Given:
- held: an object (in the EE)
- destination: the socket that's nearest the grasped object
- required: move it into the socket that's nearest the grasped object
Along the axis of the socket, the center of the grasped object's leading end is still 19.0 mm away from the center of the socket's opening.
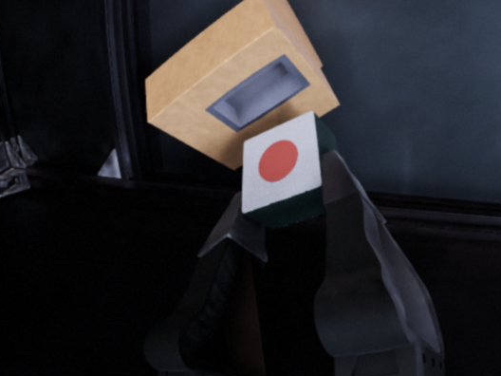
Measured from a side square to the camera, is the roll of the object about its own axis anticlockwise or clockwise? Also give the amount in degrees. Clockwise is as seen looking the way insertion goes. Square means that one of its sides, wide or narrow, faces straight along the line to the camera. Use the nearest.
Anticlockwise, 30°
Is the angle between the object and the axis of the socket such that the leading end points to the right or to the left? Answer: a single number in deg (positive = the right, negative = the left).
14
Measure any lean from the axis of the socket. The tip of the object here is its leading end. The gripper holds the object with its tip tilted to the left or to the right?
The tip is tilted to the right.
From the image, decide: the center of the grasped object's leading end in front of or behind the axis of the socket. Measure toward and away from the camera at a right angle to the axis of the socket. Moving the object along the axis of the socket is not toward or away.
Behind
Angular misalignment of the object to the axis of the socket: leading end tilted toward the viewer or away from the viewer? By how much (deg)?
Away, 4°
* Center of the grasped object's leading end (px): [289, 138]
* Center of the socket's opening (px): [258, 96]
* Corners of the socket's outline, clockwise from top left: [211, 107], [279, 59], [303, 86], [240, 128]
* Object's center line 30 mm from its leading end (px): [293, 197]
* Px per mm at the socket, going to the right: 2.2
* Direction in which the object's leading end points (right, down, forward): [-0.05, -0.85, 0.52]
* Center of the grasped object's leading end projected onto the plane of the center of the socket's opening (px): [277, 107]
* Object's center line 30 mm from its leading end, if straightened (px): [311, 195]
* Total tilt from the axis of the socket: 14°
